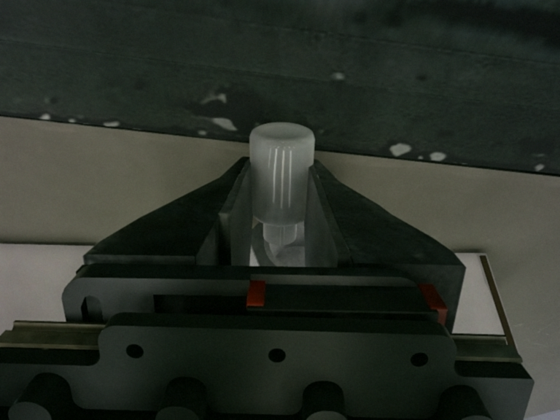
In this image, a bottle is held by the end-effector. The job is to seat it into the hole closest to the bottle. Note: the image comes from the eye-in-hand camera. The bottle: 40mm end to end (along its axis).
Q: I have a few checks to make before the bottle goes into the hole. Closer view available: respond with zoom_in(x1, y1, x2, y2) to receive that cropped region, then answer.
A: zoom_in(150, 110, 380, 340)
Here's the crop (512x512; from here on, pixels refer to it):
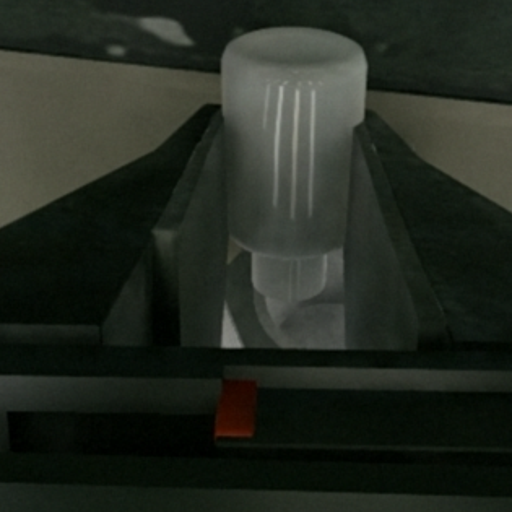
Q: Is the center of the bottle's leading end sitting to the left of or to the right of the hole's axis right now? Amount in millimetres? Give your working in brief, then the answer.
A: Leading end at (288, 280), hole at (336, 293)
Gap along the axis ≈ 7.0 mm
Pushed straight in, it lands at (288, 302)
Its miss has a component of 47.5 px to the left
Scale that way ≈ 5.89 px/mm
Offset = 47.5 / 5.89 = 8.1 mm
Answer: left, 8.1 mm
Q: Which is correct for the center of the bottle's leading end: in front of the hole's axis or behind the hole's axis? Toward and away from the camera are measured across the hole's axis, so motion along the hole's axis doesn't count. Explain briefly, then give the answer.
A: Leading end at (288, 280), hole at (336, 293)
Gap along the axis ≈ 7.0 mm
Pushed straight in, it lands at (288, 302)
Its miss has a component of 11.0 px toward the viewer
Scale that way ≈ 5.11 px/mm
Offset = 11.0 / 5.11 = 2.2 mm
Answer: in front
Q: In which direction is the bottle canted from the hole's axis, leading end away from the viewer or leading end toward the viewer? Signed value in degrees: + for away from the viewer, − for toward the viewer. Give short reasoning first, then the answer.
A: Leading end at (288, 280)
30 mm back along its center line: (293, 111)
If it were straight, that would be at (290, 168)
The difference has a component of 70.8 px away from the viewer
At about 5.44 px/mm, that's 70.8 / 5.44 = 13.0 mm
Its back end leans asin(13.0 / 30) = 26° that way, so its leading end points toward the viewer
Answer: -26
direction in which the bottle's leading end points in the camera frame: [-0.02, 0.87, 0.50]
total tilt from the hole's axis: 26 degrees
